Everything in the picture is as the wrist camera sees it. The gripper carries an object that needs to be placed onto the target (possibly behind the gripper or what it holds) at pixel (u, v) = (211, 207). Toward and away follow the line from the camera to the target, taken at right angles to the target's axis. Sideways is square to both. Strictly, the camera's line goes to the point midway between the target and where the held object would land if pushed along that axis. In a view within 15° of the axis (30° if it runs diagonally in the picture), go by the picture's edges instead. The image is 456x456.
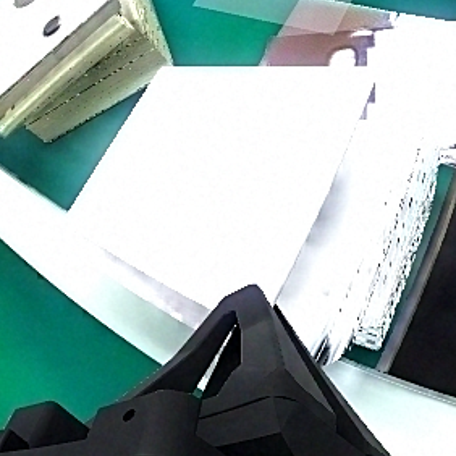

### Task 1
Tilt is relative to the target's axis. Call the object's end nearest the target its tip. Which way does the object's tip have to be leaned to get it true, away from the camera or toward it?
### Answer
Away
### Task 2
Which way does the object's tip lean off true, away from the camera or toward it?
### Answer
Toward
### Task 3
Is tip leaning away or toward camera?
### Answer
toward
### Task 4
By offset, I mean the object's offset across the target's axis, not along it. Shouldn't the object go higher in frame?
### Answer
No
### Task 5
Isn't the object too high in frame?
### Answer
Yes
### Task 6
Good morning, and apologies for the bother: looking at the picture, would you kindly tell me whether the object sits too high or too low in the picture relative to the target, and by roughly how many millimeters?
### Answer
Too high, by 11.2 mm
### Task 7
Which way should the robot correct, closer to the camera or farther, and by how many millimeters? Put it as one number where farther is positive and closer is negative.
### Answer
-6.7 mm
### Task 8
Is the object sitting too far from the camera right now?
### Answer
Yes
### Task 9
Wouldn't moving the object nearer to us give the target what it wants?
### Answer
Yes
